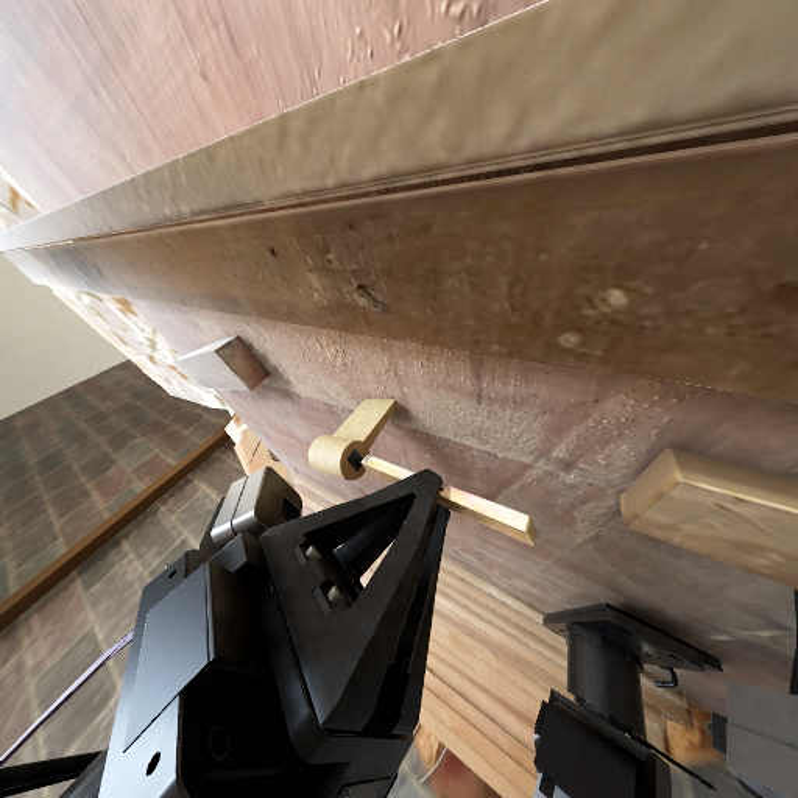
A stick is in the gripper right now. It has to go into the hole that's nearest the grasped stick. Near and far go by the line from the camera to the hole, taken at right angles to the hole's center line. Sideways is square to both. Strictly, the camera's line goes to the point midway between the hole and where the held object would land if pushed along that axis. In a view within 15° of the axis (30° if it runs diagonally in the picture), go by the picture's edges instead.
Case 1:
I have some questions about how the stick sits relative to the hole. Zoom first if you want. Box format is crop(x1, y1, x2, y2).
crop(300, 410, 460, 570)
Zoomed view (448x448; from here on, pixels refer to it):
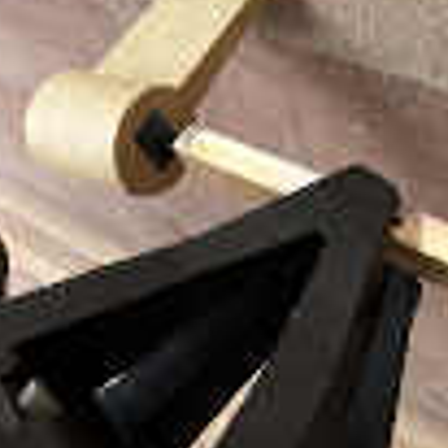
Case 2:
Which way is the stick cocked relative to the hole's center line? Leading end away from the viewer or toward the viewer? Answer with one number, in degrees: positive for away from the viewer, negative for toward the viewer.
1
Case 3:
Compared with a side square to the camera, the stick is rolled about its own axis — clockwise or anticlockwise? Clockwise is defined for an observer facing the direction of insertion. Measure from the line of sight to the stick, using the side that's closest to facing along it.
Clockwise
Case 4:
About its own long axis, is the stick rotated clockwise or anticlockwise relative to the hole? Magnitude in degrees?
Can't tell exactly from this view: probably between 14° clockwise and 15° anticlockwise. I'd look again from closer, or from another side.
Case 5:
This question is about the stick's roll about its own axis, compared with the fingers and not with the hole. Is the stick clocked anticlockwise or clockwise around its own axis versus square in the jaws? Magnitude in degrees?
Hard to tell from this view: probably between 14° clockwise and 15° anticlockwise. A closer look or another angle would help.
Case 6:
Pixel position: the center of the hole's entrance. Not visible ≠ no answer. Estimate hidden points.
(158, 140)
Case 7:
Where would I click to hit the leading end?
(190, 149)
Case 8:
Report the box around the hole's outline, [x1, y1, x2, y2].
[132, 107, 182, 172]
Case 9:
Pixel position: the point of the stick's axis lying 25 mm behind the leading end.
(265, 180)
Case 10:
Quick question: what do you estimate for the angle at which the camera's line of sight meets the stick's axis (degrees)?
46
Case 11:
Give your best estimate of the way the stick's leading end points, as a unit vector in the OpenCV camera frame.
[-0.75, -0.09, 0.65]
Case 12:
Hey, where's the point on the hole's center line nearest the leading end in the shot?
(191, 148)
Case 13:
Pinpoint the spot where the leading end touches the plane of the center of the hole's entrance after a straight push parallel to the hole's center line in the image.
(157, 141)
